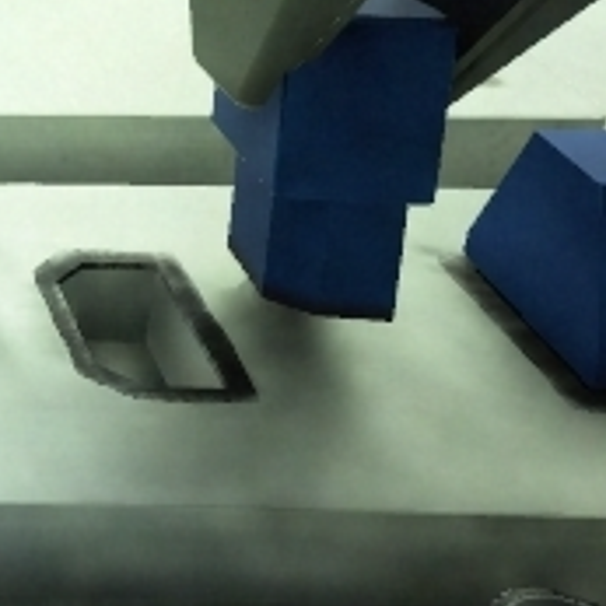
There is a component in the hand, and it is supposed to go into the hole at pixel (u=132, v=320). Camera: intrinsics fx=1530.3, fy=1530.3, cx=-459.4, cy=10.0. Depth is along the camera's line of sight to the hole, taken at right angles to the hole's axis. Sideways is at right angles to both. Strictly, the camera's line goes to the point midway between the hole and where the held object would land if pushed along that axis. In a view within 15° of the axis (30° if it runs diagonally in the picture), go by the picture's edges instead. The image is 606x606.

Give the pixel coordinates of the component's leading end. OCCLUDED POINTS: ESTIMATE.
(299, 275)
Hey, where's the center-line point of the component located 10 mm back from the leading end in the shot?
(312, 164)
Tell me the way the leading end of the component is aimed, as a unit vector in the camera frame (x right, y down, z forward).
[0.00, 0.98, 0.22]
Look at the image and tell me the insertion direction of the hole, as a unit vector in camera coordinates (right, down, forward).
[0.02, 0.93, 0.38]
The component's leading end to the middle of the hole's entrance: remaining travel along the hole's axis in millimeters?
5 mm
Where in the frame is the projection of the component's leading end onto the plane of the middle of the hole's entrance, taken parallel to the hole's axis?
(290, 322)
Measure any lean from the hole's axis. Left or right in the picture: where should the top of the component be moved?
Right
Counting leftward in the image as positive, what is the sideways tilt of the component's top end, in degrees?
3°
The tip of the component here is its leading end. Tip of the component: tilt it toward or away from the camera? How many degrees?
Away, 9°
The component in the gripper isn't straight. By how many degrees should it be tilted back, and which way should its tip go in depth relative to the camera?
9°, tip away from the camera
